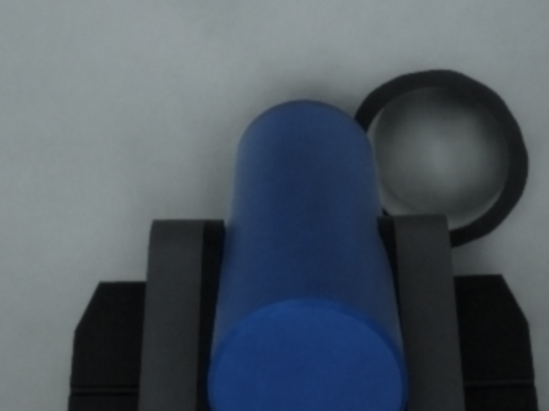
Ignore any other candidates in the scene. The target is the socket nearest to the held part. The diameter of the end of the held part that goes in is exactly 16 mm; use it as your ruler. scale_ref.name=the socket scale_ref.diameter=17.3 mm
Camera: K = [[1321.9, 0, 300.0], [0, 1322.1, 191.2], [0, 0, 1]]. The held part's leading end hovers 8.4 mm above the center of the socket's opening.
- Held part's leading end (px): [304, 164]
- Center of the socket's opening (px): [434, 160]
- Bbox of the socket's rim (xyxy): [362, 87, 508, 231]
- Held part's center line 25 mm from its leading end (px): [304, 257]
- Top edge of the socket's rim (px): [436, 86]
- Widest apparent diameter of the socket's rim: 148 px
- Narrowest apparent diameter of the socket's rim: 142 px
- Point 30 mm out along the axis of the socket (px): [391, 226]
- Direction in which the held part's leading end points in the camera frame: [0.00, -0.38, 0.93]
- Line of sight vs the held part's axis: 21 degrees
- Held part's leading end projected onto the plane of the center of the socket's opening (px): [320, 149]
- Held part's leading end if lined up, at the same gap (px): [424, 176]
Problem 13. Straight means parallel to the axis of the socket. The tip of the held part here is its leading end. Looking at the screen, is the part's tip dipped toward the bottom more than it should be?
No
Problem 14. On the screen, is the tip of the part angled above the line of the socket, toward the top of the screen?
Yes
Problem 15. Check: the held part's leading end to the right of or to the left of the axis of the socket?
Left
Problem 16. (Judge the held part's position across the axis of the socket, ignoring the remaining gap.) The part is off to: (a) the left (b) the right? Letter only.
a
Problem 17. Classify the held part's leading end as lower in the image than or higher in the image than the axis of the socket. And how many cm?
0.05 cm higher
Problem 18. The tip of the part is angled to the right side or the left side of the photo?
It is angled to the left side.
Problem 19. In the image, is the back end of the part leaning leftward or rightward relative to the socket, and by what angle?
Rightward, 13°
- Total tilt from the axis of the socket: 16 degrees
